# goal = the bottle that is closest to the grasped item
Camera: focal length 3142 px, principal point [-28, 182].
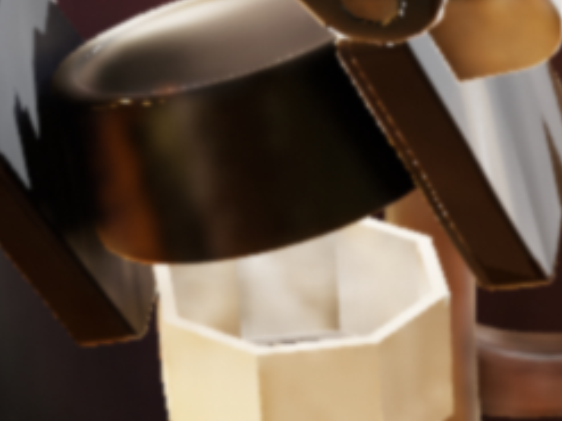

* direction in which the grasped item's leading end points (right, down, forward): [0.30, 0.91, 0.29]
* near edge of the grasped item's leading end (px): [269, 258]
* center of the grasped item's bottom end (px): [272, 194]
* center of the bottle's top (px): [298, 278]
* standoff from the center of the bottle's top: 11 mm
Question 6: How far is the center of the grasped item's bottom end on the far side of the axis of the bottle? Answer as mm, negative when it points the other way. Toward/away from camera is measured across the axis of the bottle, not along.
-2
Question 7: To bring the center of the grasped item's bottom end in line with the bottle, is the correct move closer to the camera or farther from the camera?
farther
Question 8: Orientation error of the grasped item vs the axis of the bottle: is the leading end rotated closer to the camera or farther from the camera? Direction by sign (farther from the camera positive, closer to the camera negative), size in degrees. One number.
-9
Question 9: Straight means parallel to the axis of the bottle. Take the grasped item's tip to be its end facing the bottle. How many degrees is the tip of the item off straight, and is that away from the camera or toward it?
9°, toward the camera
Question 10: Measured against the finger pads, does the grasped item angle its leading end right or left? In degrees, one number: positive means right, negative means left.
-1
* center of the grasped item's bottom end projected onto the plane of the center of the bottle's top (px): [277, 290]
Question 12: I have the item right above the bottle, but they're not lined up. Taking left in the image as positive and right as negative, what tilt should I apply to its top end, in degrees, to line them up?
-12°
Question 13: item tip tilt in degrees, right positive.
12
